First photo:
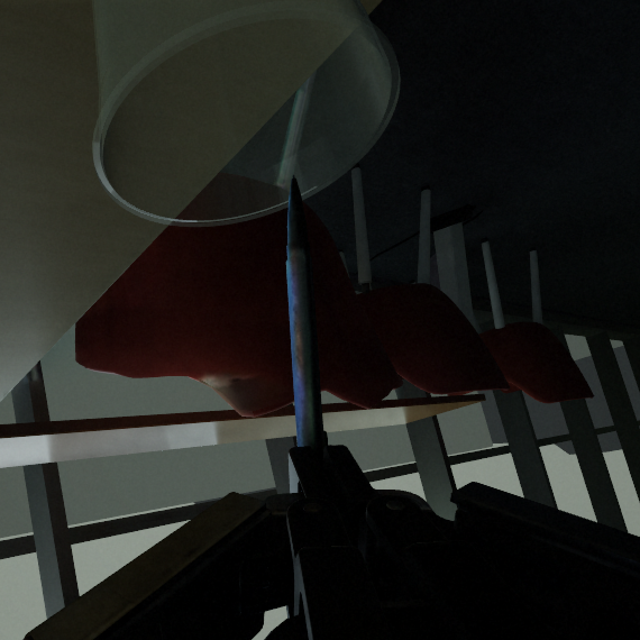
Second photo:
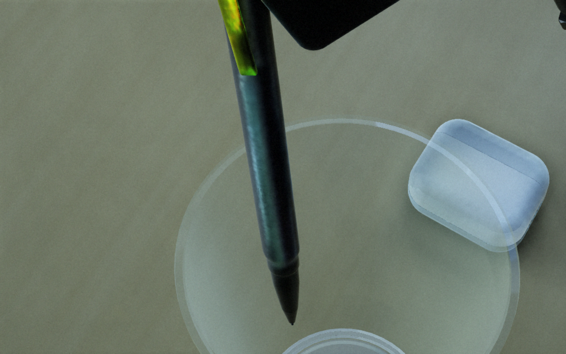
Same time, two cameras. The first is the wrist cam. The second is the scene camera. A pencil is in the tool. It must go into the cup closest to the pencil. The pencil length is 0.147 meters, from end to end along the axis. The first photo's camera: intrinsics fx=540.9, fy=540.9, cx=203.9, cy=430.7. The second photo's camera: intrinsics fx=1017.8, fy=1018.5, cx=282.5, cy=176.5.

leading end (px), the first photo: [293, 175]
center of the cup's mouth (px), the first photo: [245, 145]
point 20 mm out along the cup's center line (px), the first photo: [258, 202]
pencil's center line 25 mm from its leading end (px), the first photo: [297, 243]
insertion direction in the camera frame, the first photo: [-0.20, -0.97, 0.15]
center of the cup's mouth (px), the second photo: [345, 257]
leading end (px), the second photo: [292, 324]
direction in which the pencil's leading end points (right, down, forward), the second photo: [0.10, 0.67, 0.73]
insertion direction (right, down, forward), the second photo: [0.03, 0.55, 0.84]
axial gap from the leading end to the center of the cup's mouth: 2.4 mm
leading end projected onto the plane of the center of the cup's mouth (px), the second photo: [292, 328]
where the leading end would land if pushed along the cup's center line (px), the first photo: [292, 169]
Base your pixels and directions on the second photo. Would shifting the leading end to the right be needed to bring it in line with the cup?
yes
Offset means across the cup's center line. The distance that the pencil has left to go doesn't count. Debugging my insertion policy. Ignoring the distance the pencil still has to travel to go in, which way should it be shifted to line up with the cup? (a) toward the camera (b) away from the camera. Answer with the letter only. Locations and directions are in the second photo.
b
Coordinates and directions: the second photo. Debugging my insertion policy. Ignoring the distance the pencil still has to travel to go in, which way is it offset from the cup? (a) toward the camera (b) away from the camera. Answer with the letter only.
a
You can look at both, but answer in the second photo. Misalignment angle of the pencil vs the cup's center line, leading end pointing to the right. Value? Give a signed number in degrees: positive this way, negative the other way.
4.0
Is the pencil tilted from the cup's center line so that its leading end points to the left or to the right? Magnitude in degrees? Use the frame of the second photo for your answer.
4.0 deg right
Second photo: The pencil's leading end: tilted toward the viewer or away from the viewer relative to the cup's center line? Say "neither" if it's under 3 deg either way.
toward
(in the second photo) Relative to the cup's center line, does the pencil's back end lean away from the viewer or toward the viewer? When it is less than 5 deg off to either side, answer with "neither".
away
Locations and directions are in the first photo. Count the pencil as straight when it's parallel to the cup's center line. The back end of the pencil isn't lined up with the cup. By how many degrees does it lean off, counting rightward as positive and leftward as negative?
-9.8°
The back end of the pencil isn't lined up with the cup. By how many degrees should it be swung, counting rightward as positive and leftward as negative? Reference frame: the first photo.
+9.8°
